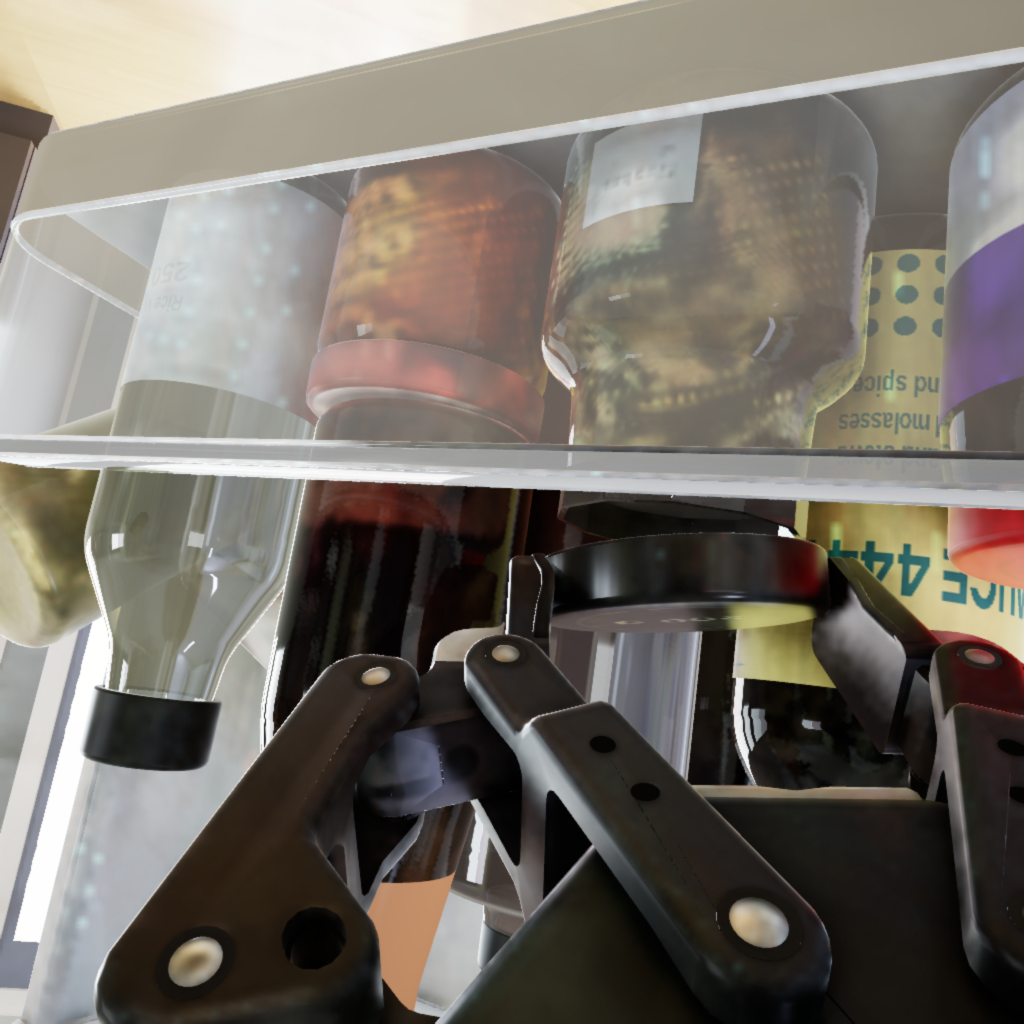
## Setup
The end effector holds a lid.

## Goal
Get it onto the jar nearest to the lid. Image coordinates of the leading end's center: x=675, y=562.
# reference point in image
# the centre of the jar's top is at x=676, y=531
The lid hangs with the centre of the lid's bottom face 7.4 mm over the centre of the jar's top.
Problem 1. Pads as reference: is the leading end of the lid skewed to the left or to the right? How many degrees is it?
1° left
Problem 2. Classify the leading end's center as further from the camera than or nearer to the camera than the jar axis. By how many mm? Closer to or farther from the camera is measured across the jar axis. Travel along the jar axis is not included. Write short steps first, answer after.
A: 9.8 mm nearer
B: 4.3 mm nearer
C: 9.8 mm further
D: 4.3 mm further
Leading end at x=675, y=562, jar at x=676, y=531
Gap along the axis ≈ 7.4 mm
Pushed straight on, it lands at x=680, y=527
Its miss has a component of 4.0 px nearer to the camera
Scale that way ≈ 0.93 px/mm
Offset = 4.0 / 0.93 = 4.3 mm
Final answer: B
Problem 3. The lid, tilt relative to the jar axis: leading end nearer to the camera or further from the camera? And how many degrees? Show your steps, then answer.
If it were straight, the lid would be seen about 81° from end-on
It's seen about 80° from end-on
Its tail end leans 81 - 80 = 1° nearer to the camera, so its leading end points further from the camera
Final answer: 1° further
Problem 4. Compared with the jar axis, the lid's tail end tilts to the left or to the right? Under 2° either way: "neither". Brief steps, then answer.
Leading end at x=675, y=562
10 mm back along its center line: x=678, y=610
If it were straight, that would be at x=670, y=609
The difference has a component of 8.7 px to the right
At about 4.97 px/mm, that's 8.7 / 4.97 = 1.8 mm
Its tail end leans asin(1.8 / 10) = 10° that way, so its leading end points to the left
Final answer: Right
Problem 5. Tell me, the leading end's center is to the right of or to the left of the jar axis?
Right
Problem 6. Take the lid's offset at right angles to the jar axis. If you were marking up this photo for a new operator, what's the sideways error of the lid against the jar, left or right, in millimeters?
Right, 0.7 mm
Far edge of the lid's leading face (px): x=673, y=583
